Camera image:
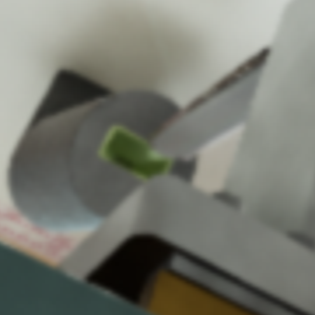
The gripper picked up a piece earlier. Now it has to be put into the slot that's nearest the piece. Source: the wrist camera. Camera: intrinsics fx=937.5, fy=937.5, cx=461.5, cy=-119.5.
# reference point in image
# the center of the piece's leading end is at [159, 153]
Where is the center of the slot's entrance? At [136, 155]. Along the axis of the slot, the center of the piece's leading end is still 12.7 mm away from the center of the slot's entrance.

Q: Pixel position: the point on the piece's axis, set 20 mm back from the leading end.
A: [203, 122]
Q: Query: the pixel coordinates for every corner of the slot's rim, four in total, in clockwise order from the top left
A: [116, 127], [170, 157], [156, 184], [101, 154]
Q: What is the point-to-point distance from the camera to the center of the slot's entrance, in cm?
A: 23.4 cm
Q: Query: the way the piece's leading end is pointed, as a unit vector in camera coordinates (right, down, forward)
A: [-0.65, 0.49, 0.59]
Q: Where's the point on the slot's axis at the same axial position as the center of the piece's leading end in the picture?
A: [159, 151]
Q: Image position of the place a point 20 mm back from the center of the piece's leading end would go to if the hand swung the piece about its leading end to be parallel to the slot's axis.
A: [199, 145]
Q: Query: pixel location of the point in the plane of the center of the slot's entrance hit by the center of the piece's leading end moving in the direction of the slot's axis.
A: [136, 158]
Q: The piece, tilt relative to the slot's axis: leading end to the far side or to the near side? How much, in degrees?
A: Near side, 5.4°
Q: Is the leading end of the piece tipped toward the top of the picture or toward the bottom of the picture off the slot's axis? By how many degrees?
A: Down, 12.0°
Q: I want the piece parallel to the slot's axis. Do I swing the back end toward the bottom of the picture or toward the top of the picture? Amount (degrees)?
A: Down, 12.0°
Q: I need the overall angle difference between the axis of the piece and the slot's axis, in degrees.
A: 13.1°
